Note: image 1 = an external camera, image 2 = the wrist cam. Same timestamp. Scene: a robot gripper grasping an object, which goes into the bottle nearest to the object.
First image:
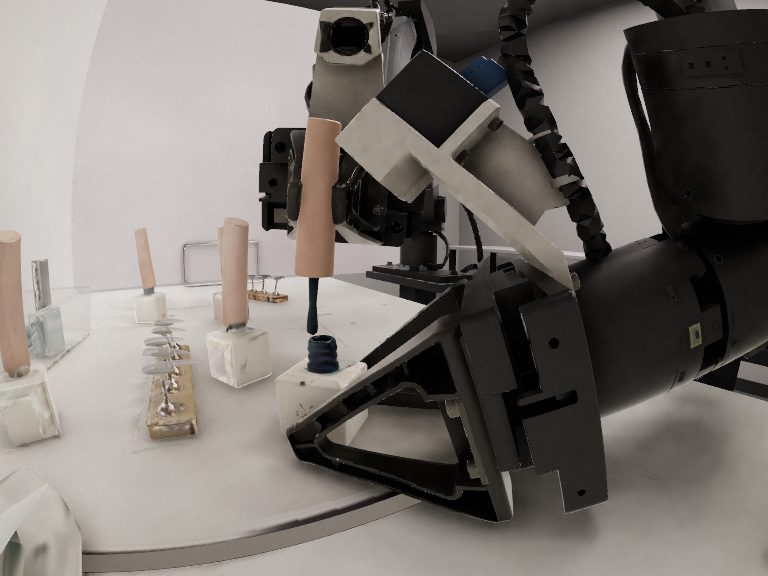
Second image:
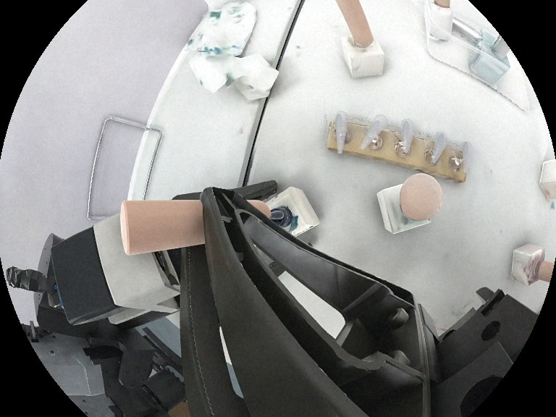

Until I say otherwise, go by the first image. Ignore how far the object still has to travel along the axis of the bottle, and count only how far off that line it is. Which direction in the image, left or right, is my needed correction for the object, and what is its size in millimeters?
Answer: Right, 3.9 mm
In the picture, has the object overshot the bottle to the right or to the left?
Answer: It has overshot to the left.
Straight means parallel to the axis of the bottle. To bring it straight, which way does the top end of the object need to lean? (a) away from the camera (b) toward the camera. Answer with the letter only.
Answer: a
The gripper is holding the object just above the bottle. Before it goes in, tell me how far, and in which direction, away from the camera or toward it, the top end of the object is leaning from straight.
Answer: 4 degrees, toward the camera
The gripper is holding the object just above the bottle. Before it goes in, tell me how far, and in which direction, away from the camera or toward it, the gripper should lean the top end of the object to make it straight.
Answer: 4 degrees, away from the camera
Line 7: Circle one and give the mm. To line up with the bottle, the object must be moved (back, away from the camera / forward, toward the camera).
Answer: Forward, toward the camera, 2.3 mm
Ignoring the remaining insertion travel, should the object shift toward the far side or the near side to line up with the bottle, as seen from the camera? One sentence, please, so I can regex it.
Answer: It should shift toward the near side.
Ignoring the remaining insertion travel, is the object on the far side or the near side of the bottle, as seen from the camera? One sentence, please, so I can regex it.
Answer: It is on the far side.
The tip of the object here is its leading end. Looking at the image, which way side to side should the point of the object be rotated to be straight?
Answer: Right
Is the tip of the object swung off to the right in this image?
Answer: No.
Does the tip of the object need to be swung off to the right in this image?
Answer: Yes.
